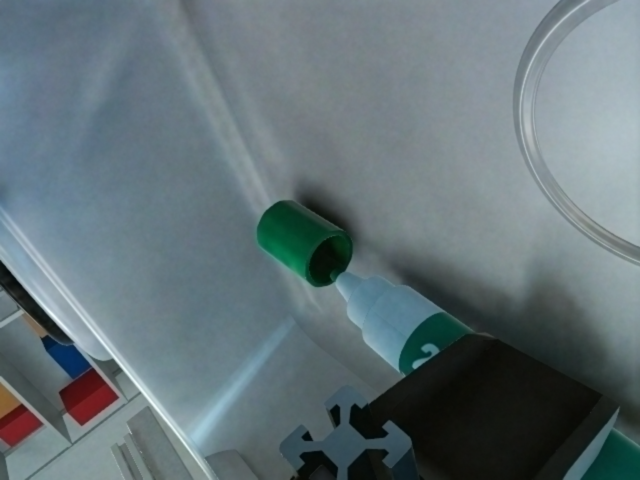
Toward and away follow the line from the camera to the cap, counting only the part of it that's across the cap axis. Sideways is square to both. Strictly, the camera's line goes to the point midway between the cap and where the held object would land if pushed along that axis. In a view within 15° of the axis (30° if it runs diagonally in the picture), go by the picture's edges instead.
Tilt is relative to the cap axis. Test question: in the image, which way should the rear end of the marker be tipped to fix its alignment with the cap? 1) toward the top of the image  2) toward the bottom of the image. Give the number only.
1

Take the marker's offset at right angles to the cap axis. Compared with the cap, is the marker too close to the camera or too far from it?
Too far

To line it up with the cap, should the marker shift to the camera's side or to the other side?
the camera's side

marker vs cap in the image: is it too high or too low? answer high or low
low
